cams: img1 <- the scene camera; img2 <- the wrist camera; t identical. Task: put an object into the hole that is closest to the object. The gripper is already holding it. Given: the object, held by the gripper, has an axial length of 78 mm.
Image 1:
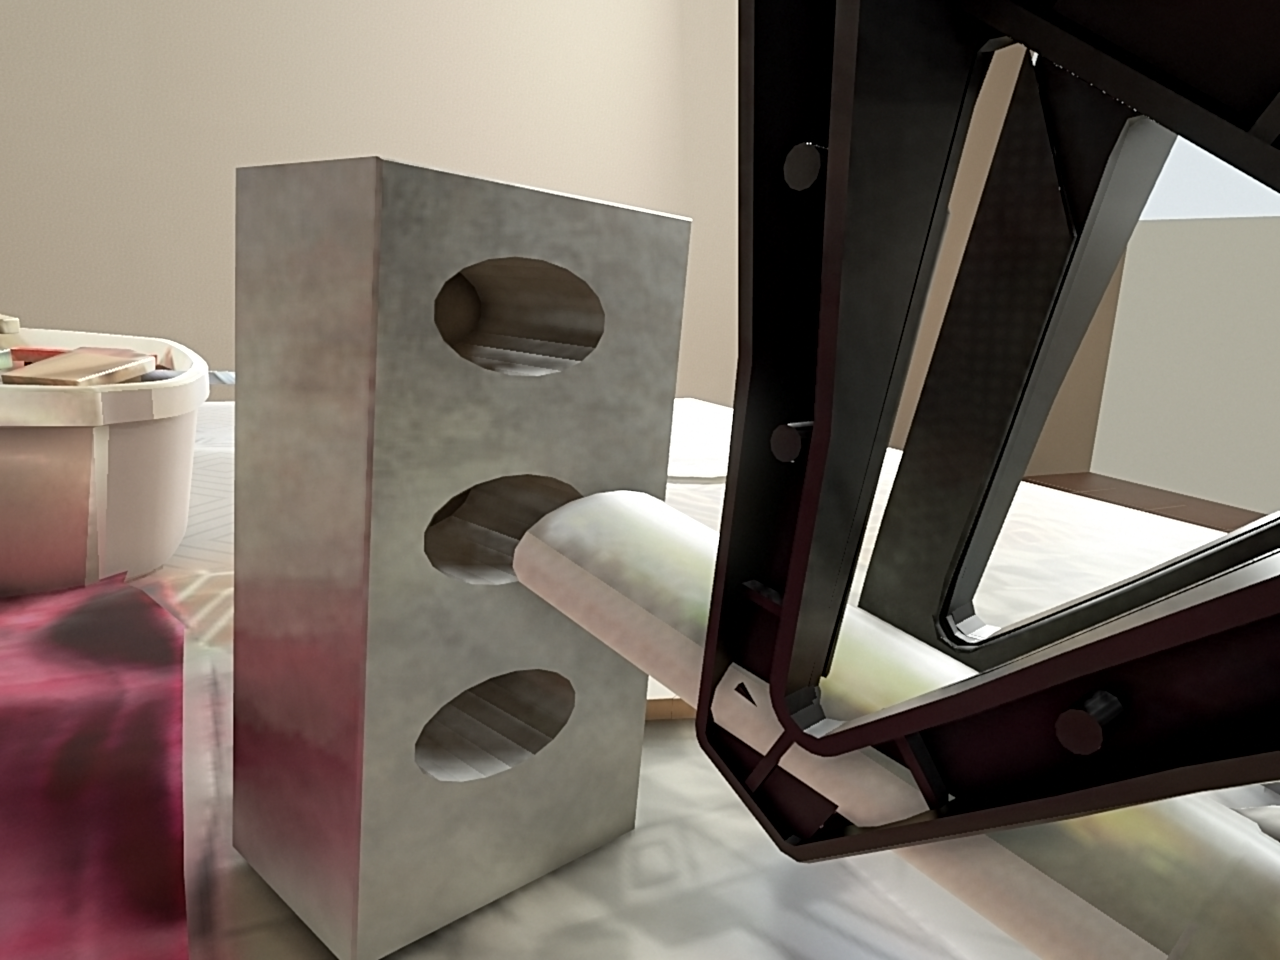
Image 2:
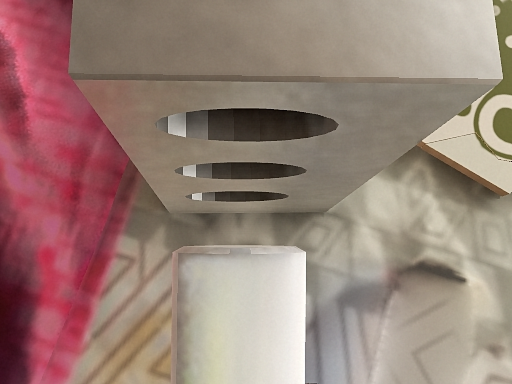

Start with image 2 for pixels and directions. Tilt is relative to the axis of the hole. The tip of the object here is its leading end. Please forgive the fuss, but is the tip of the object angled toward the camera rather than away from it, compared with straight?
Yes

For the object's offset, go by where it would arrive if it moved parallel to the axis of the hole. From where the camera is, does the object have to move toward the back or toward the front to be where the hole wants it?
back

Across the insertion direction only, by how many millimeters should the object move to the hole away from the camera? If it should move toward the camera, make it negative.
+2.4 mm
